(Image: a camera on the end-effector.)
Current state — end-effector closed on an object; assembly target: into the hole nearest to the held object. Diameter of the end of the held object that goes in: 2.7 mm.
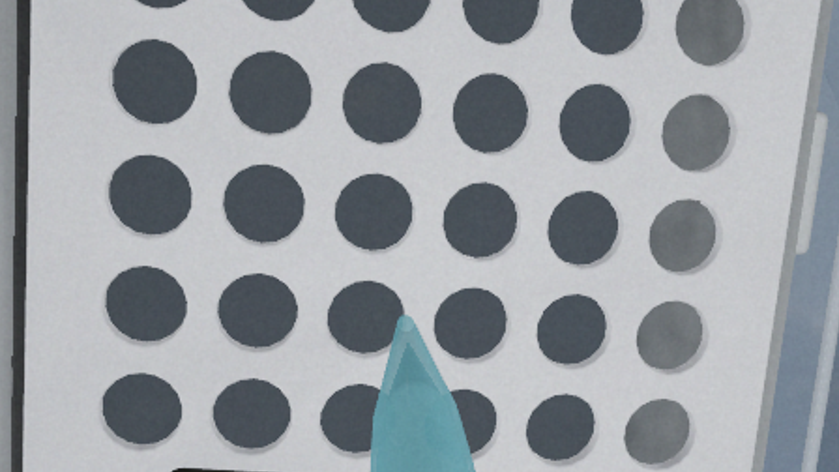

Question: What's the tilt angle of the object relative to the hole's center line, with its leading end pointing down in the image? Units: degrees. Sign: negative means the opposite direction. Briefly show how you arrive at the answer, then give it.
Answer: Leading end at (405, 323)
30 mm back along its center line: (416, 417)
If it were straight, that would be at (450, 412)
The difference has a component of 3.7 px down in the image
At about 13.44 px/mm, that's 3.7 / 13.44 = 0.3 mm
Its rear end leans asin(0.3 / 30) = 1° that way, so its leading end points up in the image
=> -1

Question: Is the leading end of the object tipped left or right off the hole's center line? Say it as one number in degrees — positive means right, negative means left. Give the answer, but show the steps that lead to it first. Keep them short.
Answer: Leading end at (405, 323)
30 mm back along its center line: (416, 417)
If it were straight, that would be at (450, 412)
The difference has a component of 33.8 px left
At about 13.93 px/mm, that's 33.8 / 13.93 = 2.4 mm
Its rear end leans asin(2.4 / 30) = 5° that way, so its leading end points right
=> 5

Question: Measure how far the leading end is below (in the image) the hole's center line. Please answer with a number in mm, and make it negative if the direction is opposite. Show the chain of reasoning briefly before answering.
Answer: Leading end at (405, 323), hole at (366, 319)
Gap along the axis ≈ 6.3 mm
Pushed straight in, it lands at (399, 309)
Its miss has a component of 8.7 px up in the image
Scale that way ≈ 9.89 px/mm
Offset = 8.7 / 9.89 = 0.9 mm
=> -0.9

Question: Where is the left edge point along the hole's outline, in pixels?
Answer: (327, 321)

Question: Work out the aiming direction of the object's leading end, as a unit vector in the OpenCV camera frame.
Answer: [-0.10, -0.24, 0.97]

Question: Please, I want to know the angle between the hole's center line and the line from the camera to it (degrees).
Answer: 13 deg

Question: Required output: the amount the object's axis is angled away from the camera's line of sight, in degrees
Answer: 13 deg

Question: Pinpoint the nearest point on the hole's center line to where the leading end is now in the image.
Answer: (372, 333)
